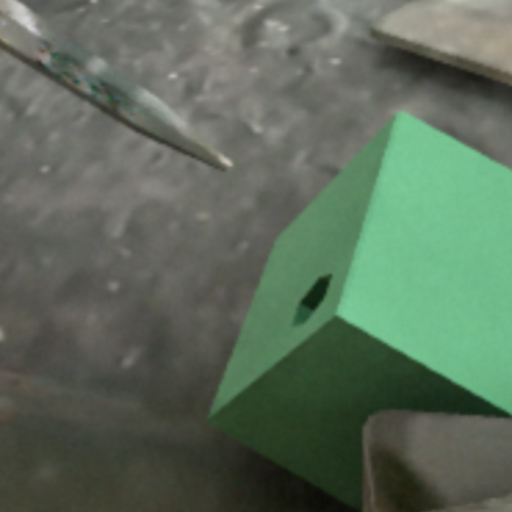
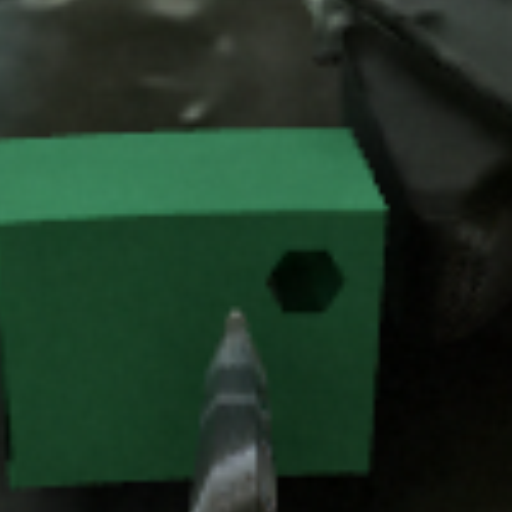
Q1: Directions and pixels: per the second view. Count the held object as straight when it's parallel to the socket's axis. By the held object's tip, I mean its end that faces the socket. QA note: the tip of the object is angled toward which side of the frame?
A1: Right
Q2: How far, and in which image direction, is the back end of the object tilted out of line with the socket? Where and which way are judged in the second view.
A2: 5.7° to the left
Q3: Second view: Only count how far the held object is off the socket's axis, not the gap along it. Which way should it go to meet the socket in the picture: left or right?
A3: Right
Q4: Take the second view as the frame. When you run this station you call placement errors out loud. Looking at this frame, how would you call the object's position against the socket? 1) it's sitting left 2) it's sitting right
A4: 1
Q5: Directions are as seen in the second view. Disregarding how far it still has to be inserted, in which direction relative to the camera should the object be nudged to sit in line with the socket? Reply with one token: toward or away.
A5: away
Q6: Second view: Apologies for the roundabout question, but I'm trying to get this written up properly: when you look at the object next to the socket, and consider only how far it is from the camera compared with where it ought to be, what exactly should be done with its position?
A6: Move it farther from the camera
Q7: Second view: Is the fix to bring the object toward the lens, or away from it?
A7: Away from the lens, 6 mm.
